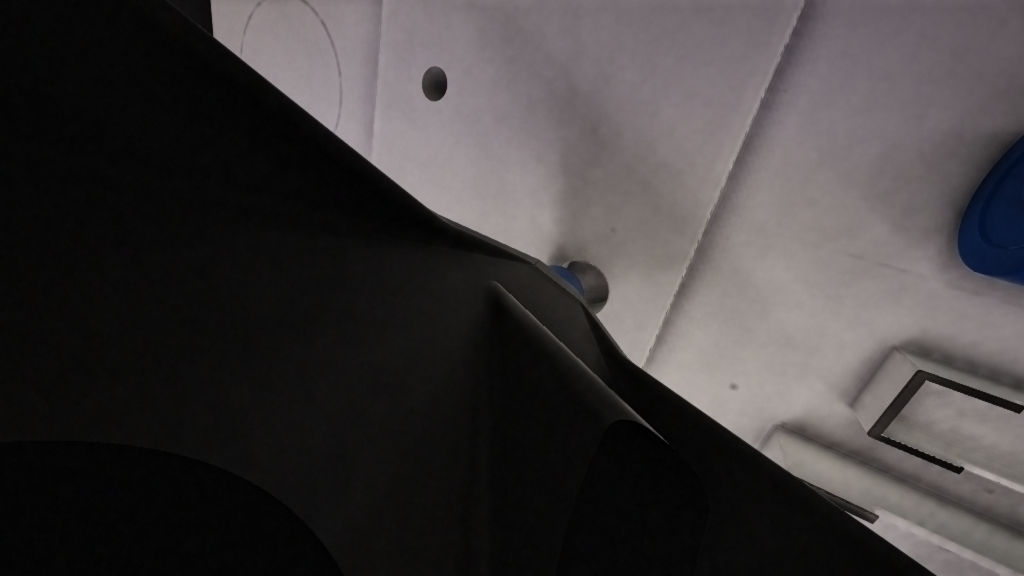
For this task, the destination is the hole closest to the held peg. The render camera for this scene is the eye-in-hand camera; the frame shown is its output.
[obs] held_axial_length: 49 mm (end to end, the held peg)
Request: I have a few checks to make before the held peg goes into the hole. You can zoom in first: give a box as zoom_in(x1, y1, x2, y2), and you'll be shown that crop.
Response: zoom_in(480, 210, 640, 370)
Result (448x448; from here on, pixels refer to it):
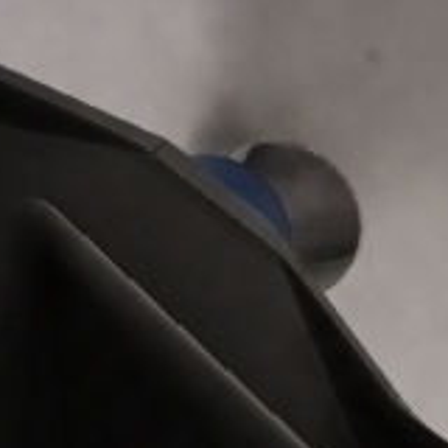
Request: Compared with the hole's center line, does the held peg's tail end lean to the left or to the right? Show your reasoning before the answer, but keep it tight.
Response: Leading end at (207, 237)
10 mm back along its center line: (179, 261)
If it were straight, that would be at (167, 270)
The difference has a component of 11.5 px to the right
At about 10.88 px/mm, that's 11.5 / 10.88 = 1.1 mm
Its tail end leans asin(1.1 / 10) = 6° that way, so its leading end points to the left
Final answer: Right
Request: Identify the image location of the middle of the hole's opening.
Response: (275, 223)
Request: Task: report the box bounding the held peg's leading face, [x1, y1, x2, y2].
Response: [127, 154, 292, 319]
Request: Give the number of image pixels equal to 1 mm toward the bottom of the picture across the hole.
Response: 9.4
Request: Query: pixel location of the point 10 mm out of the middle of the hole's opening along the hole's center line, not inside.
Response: (244, 252)
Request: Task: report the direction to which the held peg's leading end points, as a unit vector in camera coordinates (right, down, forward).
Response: [0.35, -0.19, 0.92]
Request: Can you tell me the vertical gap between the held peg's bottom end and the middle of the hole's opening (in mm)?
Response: 9.5
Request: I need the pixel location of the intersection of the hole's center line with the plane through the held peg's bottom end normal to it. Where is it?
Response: (246, 250)
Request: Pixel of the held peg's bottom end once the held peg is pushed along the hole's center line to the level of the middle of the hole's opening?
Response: (239, 212)
